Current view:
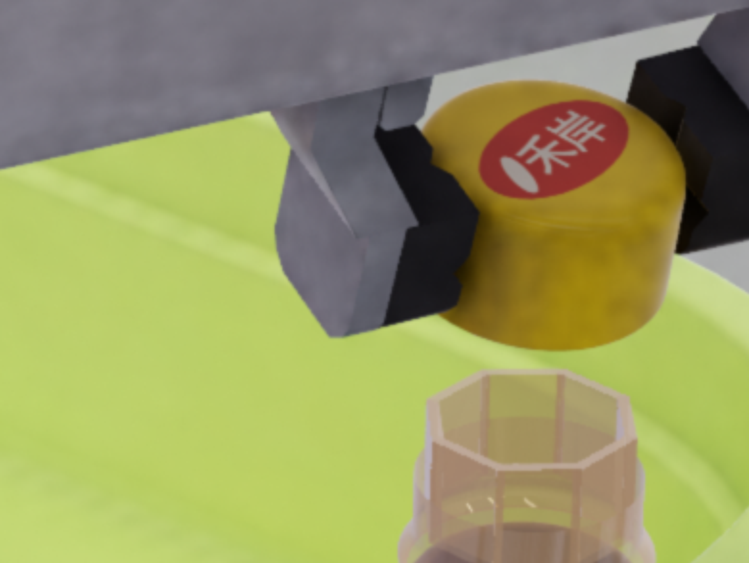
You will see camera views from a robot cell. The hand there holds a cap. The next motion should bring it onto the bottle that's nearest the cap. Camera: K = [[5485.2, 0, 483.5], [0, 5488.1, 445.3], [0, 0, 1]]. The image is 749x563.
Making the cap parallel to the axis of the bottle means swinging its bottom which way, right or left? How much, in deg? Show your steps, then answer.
Bottom at [533, 269]
10 mm back along its center line: [545, 198]
If it were straight, that would be at [535, 191]
The difference has a component of 9.7 px right
At about 8.82 px/mm, that's 9.7 / 8.82 = 1.1 mm
Its back end leans asin(1.1 / 10) = 6° that way, so its bottom points left
Final answer: 6° right
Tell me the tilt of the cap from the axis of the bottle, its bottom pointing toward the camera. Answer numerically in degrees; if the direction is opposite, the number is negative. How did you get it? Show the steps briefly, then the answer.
If it were straight, the cap would be seen about 62° from end-on
It's seen about 54° from end-on
Its back end leans 62 - 54 = 8° toward the camera, so its bottom points away from the camera
Final answer: -8
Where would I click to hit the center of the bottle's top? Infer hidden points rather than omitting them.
[530, 418]
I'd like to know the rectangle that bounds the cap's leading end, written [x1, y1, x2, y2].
[399, 187, 666, 353]
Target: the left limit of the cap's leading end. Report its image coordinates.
[398, 252]
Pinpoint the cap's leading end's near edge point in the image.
[527, 351]
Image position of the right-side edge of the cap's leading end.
[667, 285]
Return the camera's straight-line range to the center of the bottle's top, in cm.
63.8 cm
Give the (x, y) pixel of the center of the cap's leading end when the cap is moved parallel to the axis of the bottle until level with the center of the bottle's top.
[527, 418]
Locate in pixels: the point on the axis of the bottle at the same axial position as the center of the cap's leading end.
[535, 268]
